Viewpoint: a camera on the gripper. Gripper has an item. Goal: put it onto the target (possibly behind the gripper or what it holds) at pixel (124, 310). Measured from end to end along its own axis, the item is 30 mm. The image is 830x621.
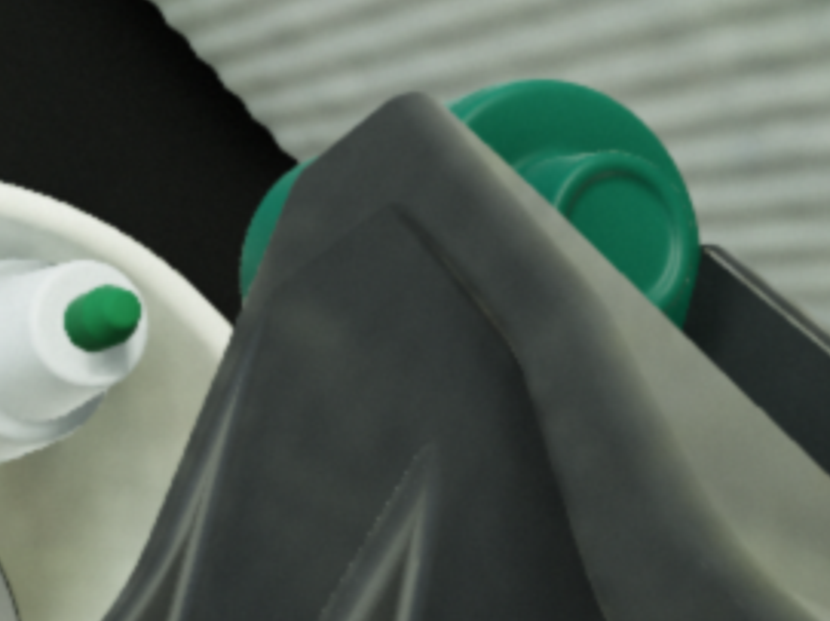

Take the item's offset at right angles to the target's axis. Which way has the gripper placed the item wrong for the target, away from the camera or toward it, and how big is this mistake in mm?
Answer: Toward the camera, 1.7 mm.

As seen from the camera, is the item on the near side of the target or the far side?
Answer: near

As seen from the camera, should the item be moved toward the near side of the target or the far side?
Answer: far

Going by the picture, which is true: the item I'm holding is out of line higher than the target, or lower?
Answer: lower
